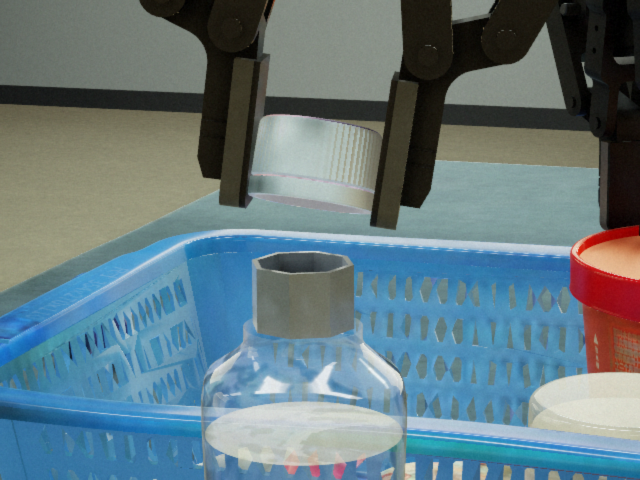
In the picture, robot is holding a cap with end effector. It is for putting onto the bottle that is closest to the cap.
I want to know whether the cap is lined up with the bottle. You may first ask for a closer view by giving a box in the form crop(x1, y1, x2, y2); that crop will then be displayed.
crop(190, 130, 430, 370)
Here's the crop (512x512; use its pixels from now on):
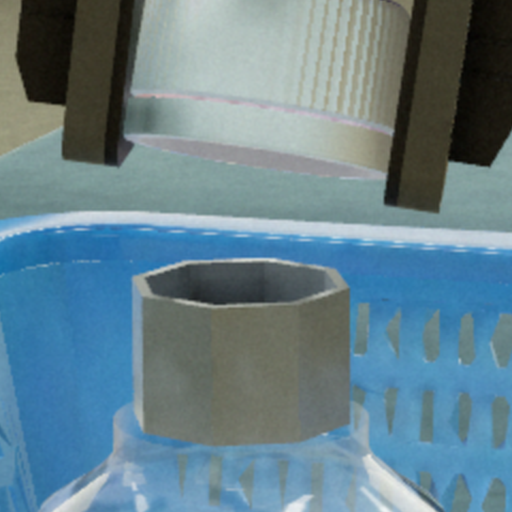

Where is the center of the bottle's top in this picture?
x=240, y=282

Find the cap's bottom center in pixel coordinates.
x=256, y=158

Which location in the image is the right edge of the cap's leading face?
x=391, y=178

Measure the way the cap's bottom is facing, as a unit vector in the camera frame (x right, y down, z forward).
[-0.15, 0.99, -0.06]

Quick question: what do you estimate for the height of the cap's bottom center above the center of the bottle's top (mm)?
16.4 mm

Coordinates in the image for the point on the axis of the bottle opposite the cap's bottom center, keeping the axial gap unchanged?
x=238, y=148

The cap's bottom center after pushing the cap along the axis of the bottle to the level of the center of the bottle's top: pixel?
x=257, y=293

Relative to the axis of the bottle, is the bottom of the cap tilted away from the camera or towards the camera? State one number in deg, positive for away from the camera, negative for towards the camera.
-16

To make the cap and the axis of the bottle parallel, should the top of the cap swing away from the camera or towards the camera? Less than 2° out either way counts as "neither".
towards

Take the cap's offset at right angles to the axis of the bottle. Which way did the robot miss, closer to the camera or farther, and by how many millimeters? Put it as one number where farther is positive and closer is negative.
-5.8 mm

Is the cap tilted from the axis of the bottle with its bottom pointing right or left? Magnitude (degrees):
left, 9°
